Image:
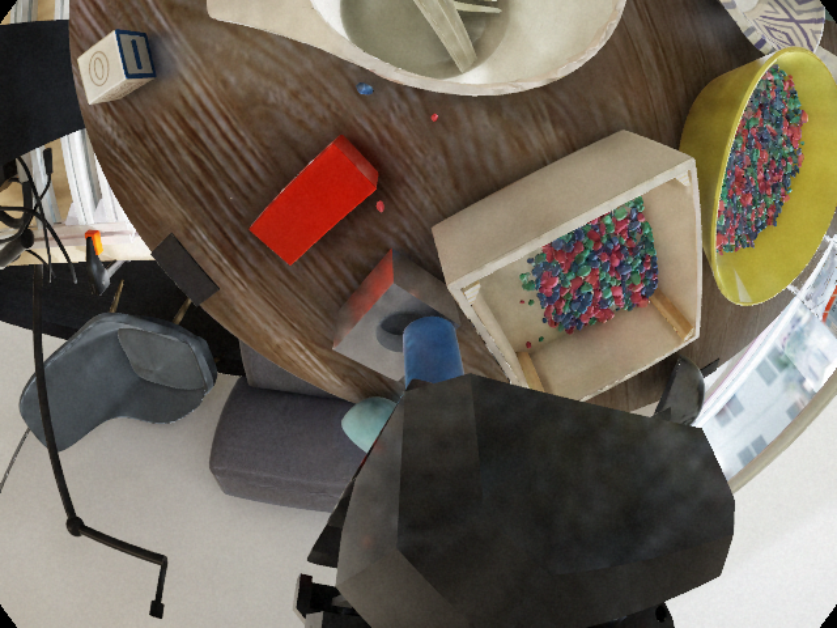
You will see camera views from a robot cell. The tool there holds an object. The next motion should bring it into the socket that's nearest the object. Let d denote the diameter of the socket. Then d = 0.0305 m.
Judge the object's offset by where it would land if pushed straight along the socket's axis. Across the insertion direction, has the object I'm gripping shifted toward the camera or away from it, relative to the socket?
It has shifted away from the camera.

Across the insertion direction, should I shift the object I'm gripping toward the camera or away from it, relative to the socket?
I should shift it toward the camera.

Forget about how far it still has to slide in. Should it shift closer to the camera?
Yes

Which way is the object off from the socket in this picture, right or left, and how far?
Right, 14 mm

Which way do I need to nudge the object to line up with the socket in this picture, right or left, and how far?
Left, 14 mm

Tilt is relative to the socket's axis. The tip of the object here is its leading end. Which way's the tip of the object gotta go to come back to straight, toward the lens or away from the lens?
Away
